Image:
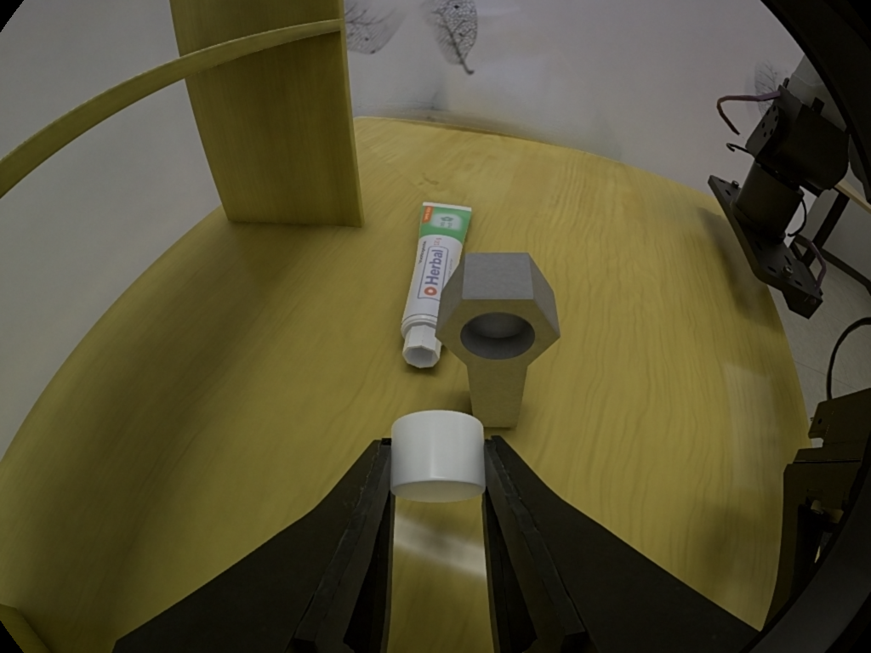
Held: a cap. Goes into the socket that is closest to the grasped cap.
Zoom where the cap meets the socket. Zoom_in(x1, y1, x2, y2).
zoom_in(240, 190, 630, 580)
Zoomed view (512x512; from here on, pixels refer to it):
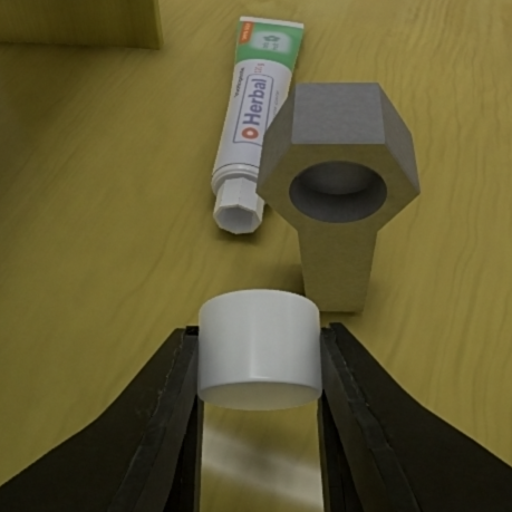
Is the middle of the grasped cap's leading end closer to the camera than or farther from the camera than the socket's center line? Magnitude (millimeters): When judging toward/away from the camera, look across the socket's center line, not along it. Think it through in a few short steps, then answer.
Leading end at x=259, y=315, socket at x=338, y=194
Gap along the axis ≈ 39.9 mm
Pushed straight in, it lands at x=275, y=173
Its miss has a component of 17.7 px closer to the camera
Scale that way ≈ 2.44 px/mm
Offset = 17.7 / 2.44 = 7.3 mm
Answer: closer, 7.3 mm
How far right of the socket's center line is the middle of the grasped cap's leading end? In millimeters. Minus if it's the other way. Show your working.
Leading end at x=259, y=315, socket at x=338, y=194
Gap along the axis ≈ 39.9 mm
Pushed straight in, it lands at x=275, y=173
Its miss has a component of 63.7 px left
Scale that way ≈ 3.77 px/mm
Offset = 63.7 / 3.77 = 16.9 mm
Answer: -16.9
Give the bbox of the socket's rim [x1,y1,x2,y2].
[289, 160, 387, 223]
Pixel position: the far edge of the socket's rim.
x=334, y=223
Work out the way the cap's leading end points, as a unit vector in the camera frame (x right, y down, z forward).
[0.00, -0.76, 0.65]
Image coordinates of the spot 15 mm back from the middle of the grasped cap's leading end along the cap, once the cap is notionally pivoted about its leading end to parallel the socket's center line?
x=250, y=382
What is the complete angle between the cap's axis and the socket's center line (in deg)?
6°
